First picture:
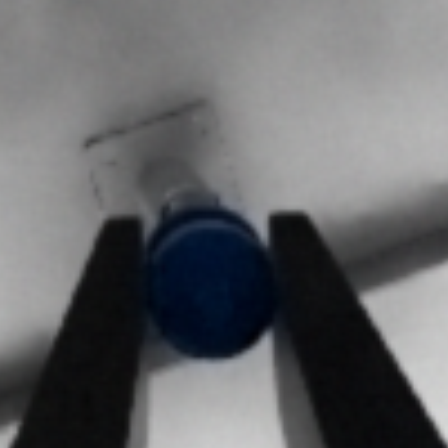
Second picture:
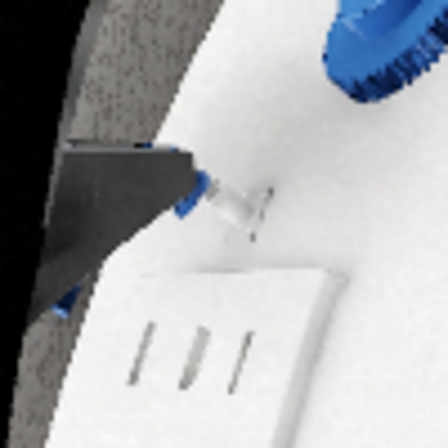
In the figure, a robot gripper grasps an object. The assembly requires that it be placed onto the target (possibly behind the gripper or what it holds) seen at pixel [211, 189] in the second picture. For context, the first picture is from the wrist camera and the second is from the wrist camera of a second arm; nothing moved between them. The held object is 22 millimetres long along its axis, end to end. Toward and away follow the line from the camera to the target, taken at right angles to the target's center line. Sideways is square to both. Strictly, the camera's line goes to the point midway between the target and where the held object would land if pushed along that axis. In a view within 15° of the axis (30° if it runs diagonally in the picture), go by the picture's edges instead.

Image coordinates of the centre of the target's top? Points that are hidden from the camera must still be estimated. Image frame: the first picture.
[191, 219]
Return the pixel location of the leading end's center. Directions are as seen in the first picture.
[203, 267]
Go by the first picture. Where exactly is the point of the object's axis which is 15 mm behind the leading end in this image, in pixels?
[213, 294]
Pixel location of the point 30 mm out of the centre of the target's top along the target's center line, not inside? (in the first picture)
[259, 310]
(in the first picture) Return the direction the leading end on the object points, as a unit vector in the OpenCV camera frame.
[-0.02, 0.06, 1.00]
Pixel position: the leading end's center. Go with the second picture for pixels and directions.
[194, 198]
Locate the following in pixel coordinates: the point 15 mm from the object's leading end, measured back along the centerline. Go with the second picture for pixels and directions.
[161, 164]
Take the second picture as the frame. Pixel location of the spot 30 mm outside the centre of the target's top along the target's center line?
[140, 136]
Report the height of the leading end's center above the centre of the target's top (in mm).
4
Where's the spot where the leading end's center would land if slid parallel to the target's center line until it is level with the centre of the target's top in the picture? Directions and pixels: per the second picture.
[204, 204]
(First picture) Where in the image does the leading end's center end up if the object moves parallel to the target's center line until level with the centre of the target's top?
[196, 256]
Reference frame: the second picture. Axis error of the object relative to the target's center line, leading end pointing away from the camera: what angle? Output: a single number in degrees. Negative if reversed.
-9
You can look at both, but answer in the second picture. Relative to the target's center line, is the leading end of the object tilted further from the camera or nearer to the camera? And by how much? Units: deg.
9 degrees nearer
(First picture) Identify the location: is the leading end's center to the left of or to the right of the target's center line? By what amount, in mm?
1 mm right
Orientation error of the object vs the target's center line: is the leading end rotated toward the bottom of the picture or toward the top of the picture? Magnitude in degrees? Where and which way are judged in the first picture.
8 degrees down
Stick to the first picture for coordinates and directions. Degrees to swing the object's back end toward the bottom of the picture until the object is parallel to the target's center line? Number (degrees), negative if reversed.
8
